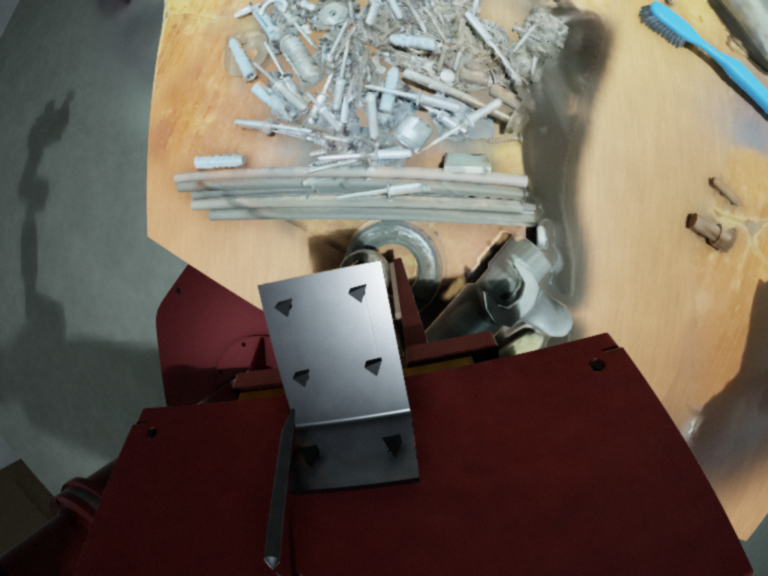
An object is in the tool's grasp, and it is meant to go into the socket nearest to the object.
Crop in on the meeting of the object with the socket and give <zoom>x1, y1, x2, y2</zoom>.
<zoom>280, 160, 460, 340</zoom>
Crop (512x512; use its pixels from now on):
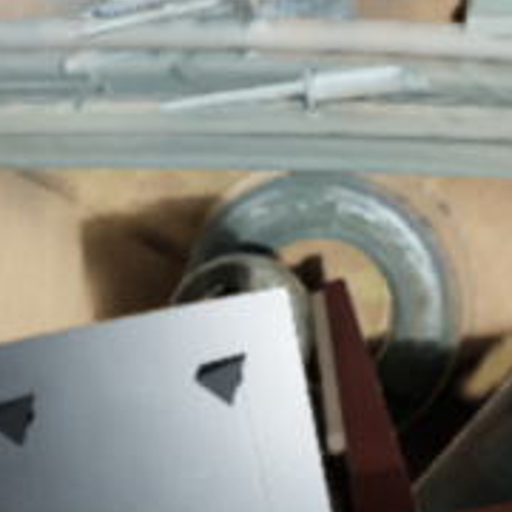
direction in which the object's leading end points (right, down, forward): [0.14, -0.14, 0.98]
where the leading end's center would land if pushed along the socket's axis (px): (267, 316)
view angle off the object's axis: 12 deg

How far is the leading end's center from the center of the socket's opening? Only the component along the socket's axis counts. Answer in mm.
Can't tell exactly when looking along the axis: probably 14 to 35 mm. A look from the side would settle it.
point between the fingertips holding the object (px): (250, 364)
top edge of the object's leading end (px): (243, 253)
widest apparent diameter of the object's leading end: 145 px
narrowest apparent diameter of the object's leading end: 140 px

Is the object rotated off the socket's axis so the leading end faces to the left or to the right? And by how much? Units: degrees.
Unclear from this view: probably between 31 deg left and 8 deg right. A closer look or another angle would help.
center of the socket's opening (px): (316, 314)
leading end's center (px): (244, 325)

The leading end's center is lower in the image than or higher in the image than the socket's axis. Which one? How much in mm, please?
0.4 mm lower

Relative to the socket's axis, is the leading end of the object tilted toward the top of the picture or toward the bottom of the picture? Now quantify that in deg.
Unclear from this view: somewhere between 27 deg up and 12 deg down. A closer look or another angle would help.

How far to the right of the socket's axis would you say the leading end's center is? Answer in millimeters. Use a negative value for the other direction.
-8.8
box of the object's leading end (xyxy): [174, 253, 316, 397]
